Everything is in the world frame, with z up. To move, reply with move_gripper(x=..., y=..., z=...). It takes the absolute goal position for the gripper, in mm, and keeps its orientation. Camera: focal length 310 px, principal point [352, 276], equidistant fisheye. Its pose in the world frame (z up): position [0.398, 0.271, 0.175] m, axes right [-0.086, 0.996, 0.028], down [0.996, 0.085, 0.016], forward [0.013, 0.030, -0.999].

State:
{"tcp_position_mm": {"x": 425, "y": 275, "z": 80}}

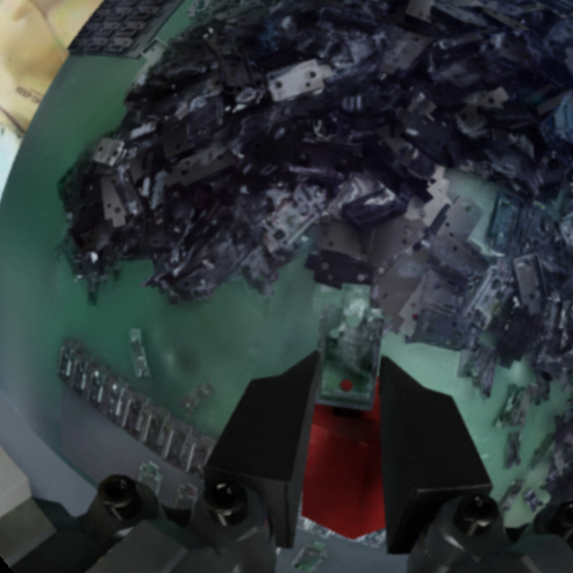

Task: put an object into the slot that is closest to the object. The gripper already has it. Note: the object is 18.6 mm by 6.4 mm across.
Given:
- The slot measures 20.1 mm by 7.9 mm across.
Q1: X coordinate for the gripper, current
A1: 425 mm

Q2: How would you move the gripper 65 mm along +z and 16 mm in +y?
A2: move_gripper(x=425, y=291, z=145)
